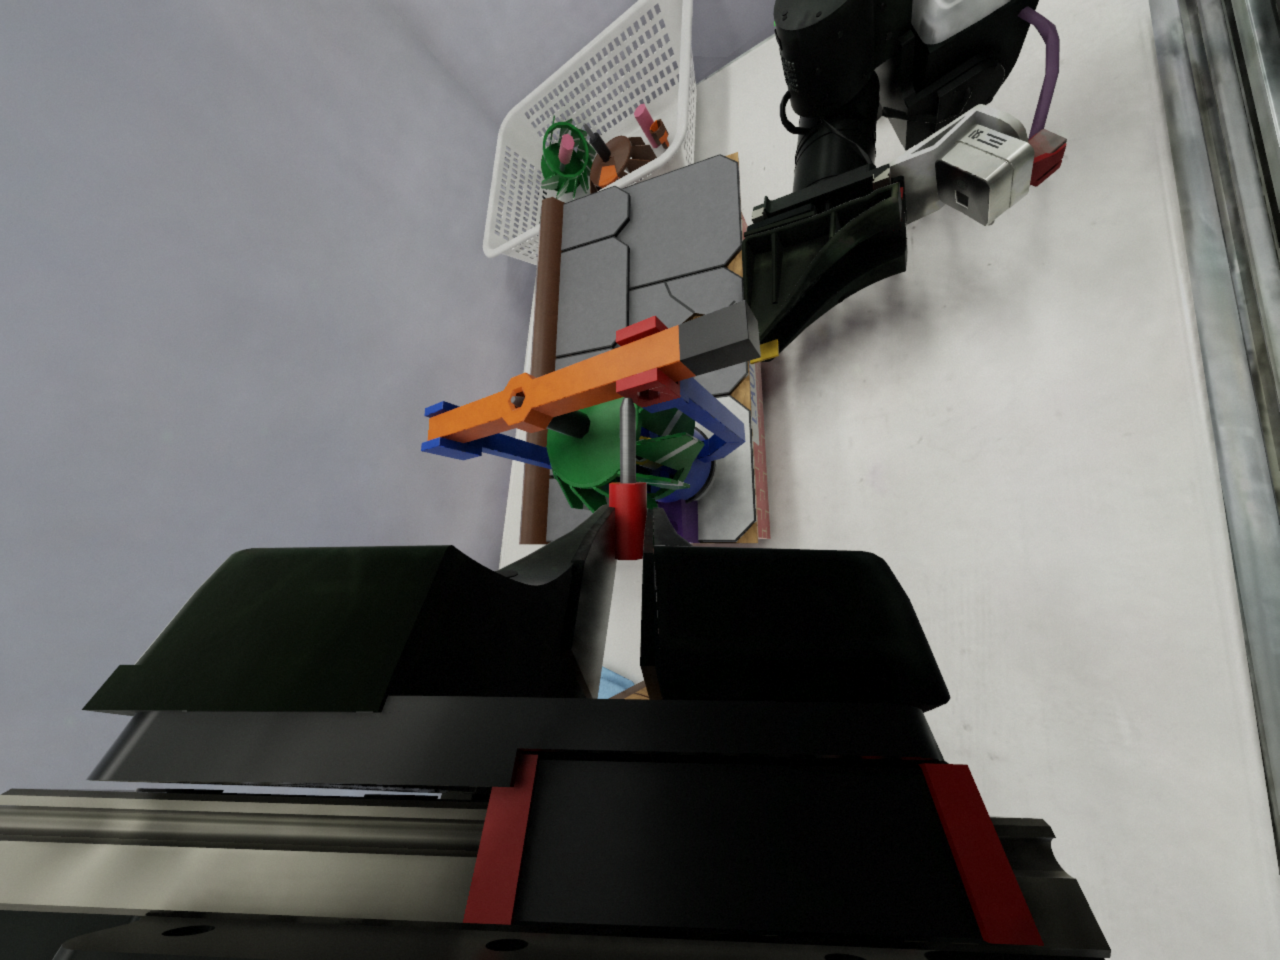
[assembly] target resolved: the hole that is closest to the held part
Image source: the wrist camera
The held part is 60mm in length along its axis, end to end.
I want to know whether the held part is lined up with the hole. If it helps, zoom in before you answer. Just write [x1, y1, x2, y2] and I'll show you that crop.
[560, 350, 670, 460]
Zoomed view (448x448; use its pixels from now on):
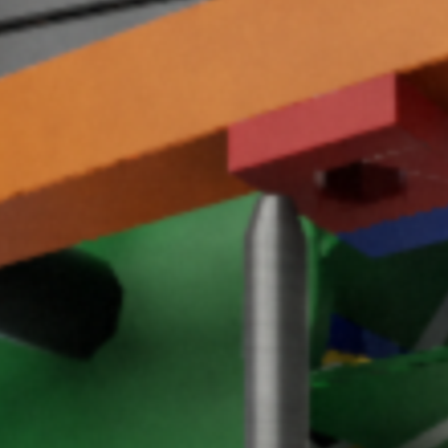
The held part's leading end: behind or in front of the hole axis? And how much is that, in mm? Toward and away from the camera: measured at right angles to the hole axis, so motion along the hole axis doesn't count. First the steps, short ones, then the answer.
Leading end at [274, 195], hole at [360, 183]
Gap along the axis ≈ 1.5 mm
Pushed straight in, it lands at [274, 180]
Its miss has a component of 4.9 px toward the viewer
Scale that way ≈ 4.46 px/mm
Offset = 4.9 / 4.46 = 1.1 mm
=> 1.1 mm in front
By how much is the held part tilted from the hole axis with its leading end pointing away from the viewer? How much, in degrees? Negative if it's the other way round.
-13
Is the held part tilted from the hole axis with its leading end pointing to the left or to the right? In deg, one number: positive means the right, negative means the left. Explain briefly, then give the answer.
Leading end at [274, 195]
20 mm back along its center line: [276, 412]
If it were straight, that would be at [277, 404]
The difference has a component of 2.7 px to the left
At about 10.93 px/mm, that's 2.7 / 10.93 = 0.2 mm
Its back end leans asin(0.2 / 20) = 1° that way, so its leading end points to the right
=> 1
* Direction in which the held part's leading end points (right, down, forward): [-0.01, -1.00, -0.04]
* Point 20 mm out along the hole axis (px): [365, 389]
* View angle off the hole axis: 66°
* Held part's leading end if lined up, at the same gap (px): [361, 199]
